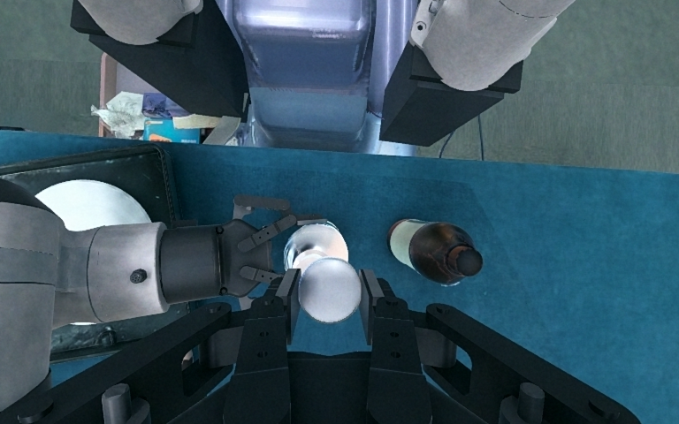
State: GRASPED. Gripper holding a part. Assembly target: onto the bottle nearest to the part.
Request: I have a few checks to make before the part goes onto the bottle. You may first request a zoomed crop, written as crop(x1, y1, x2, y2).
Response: crop(270, 210, 390, 330)
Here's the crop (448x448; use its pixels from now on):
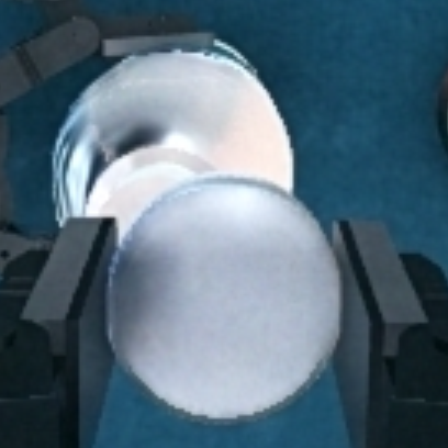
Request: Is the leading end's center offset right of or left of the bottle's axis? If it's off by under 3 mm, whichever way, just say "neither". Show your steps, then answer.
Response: Leading end at [224, 275], bottle at [157, 240]
Gap along the axis ≈ 43.7 mm
Pushed straight on, it lands at [222, 217]
Its miss has a component of 65.4 px right
Scale that way ≈ 5.17 px/mm
Offset = 65.4 / 5.17 = 12.6 mm
Answer: Right
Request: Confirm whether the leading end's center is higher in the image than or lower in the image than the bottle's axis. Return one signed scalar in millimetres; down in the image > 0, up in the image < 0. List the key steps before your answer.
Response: Leading end at [224, 275], bottle at [157, 240]
Gap along the axis ≈ 43.7 mm
Pushed straight on, it lands at [222, 217]
Its miss has a component of 22.9 px up in the image
Scale that way ≈ 5.15 px/mm
Offset = 22.9 / 5.15 = 4.4 mm
Answer: -4.4
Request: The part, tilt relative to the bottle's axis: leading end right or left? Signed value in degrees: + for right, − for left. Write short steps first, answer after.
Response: Leading end at [224, 275]
10 mm back along its center line: [224, 293]
If it were straight, that would be at [225, 293]
The difference has a component of 0.7 px left
At about 7.0 px/mm, that's 0.7 / 7.0 = 0.1 mm
Its back end leans asin(0.1 / 10) = 1° that way, so its leading end points right
Answer: +1
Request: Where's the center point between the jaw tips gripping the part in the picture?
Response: [225, 299]
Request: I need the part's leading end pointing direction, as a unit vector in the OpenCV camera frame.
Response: [-0.03, -0.01, 1.00]
